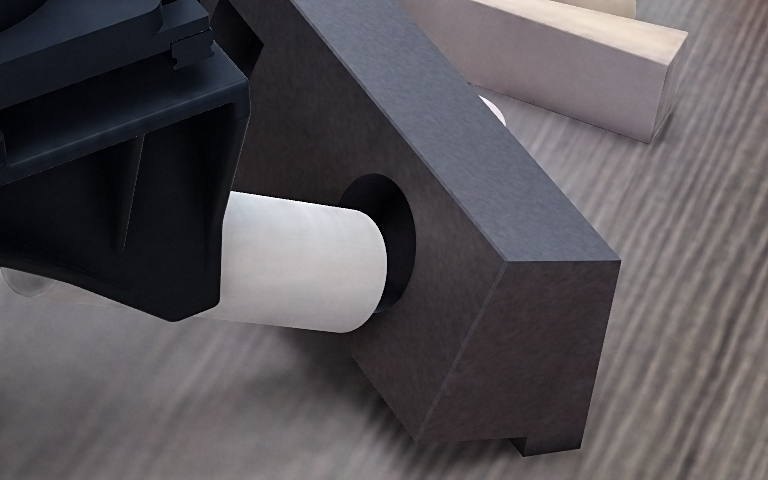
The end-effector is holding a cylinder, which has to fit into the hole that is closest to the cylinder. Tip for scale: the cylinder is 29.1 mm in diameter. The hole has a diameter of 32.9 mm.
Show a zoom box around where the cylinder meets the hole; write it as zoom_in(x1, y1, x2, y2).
zoom_in(140, 130, 440, 430)
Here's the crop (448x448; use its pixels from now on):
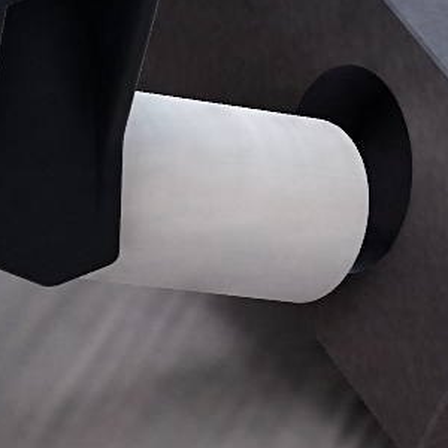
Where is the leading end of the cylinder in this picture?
(307, 210)
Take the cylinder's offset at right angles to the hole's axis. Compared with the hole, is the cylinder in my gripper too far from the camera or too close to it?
It's too far from the camera.
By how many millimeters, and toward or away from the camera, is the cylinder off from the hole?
3.6 mm away from the camera.
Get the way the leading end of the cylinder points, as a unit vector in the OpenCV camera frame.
[0.74, 0.11, 0.66]
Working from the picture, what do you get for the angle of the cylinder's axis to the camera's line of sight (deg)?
49 deg
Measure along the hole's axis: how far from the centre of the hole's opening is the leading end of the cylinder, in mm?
5.2 mm
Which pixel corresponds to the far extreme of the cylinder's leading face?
(248, 210)
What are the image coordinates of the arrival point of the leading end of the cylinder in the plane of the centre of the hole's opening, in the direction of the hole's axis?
(333, 210)
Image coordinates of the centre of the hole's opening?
(347, 168)
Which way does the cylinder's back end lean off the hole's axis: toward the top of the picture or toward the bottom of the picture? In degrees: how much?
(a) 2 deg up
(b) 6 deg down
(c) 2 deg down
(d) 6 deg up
d
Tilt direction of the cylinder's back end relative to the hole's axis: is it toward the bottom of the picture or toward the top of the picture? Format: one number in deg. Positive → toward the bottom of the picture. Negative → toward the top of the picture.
-6
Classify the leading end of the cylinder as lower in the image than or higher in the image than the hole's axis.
lower
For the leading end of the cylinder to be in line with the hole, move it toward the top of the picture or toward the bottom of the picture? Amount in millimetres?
up, 6.6 mm
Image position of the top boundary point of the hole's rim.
(346, 64)
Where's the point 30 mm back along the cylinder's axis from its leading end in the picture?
(160, 191)
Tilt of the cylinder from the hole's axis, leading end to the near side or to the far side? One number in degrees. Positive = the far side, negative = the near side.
4
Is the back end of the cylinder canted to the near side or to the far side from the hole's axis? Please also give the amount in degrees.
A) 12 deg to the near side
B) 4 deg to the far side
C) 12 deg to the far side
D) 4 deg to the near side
D
